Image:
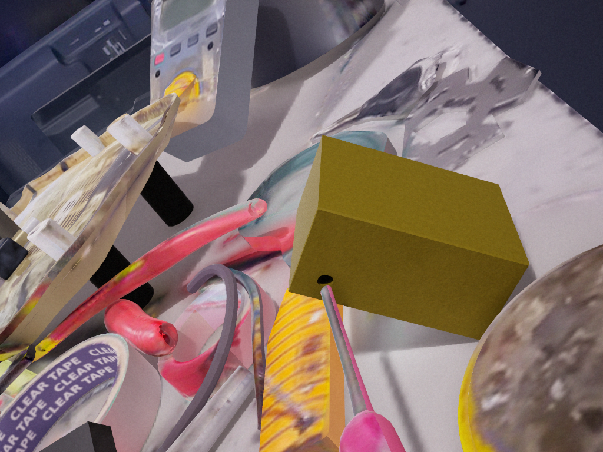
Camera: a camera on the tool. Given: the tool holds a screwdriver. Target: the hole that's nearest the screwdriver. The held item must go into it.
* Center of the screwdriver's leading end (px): (325, 290)
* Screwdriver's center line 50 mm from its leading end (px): (367, 405)
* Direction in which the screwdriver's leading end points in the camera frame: [-0.18, -0.49, 0.85]
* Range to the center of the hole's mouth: 21.1 cm
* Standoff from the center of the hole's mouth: 5 mm
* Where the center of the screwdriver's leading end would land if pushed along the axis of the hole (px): (326, 280)
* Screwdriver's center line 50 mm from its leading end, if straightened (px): (321, 417)
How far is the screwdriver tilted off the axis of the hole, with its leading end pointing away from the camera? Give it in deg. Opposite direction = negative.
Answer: +4
